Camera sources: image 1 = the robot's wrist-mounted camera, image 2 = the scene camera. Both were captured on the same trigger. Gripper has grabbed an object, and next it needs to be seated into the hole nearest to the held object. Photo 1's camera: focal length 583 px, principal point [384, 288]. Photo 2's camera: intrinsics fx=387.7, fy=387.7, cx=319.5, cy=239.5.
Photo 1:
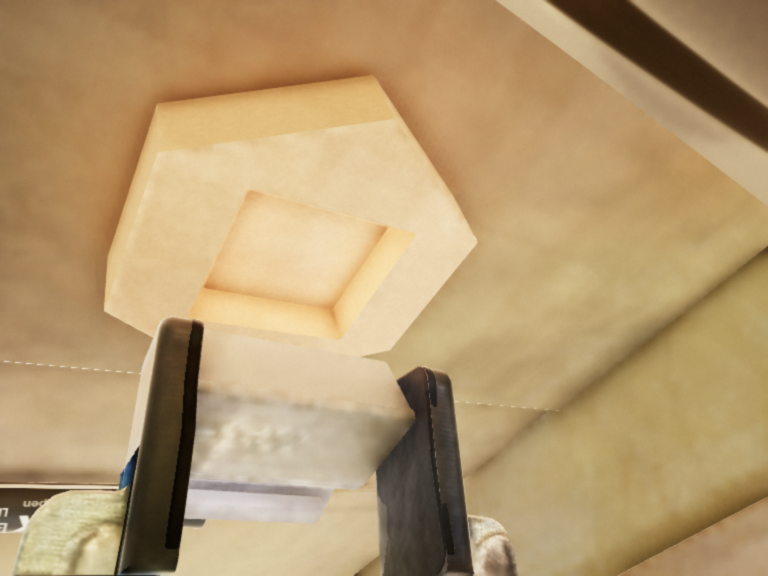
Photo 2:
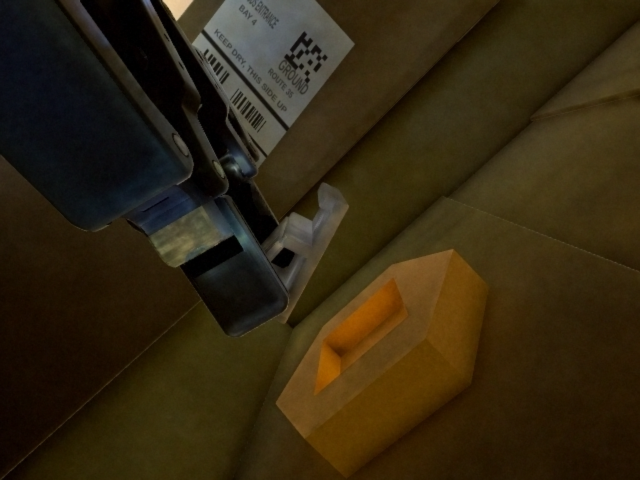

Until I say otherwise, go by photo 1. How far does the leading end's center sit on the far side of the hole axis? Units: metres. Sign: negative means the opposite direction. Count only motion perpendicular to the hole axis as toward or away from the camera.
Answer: 0.006

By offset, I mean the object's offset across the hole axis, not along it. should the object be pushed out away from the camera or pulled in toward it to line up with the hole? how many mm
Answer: pulled in toward the camera, 6 mm

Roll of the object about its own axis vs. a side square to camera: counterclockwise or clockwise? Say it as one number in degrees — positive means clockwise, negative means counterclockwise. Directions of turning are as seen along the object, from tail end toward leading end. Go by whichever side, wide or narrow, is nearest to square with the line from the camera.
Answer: 26

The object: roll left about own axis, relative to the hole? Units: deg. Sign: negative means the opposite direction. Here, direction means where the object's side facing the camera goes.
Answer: 1

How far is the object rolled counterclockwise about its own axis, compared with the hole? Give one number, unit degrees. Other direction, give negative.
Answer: 1

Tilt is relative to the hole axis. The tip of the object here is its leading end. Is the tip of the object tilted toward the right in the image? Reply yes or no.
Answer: no

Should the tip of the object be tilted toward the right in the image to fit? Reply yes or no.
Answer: yes

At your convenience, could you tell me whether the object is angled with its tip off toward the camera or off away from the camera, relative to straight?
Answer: Away

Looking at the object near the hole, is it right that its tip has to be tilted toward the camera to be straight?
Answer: Yes

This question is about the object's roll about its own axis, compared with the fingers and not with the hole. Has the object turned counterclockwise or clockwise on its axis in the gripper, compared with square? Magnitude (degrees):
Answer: Counterclockwise, 1°
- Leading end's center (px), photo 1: [263, 423]
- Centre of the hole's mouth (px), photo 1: [301, 276]
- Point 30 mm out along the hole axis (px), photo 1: [323, 374]
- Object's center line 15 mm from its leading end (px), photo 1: [273, 474]
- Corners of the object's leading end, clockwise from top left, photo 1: [187, 323], [387, 360], [321, 500], [134, 488]
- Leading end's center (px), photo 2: [315, 249]
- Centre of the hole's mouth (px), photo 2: [358, 329]
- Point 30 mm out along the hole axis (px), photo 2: [304, 275]
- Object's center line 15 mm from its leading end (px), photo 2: [277, 230]
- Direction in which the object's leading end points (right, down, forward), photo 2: [0.88, 0.45, 0.12]
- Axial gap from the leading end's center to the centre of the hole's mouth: 0.035 m
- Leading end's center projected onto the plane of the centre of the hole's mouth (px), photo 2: [384, 318]
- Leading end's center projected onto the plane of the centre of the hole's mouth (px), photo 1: [246, 302]
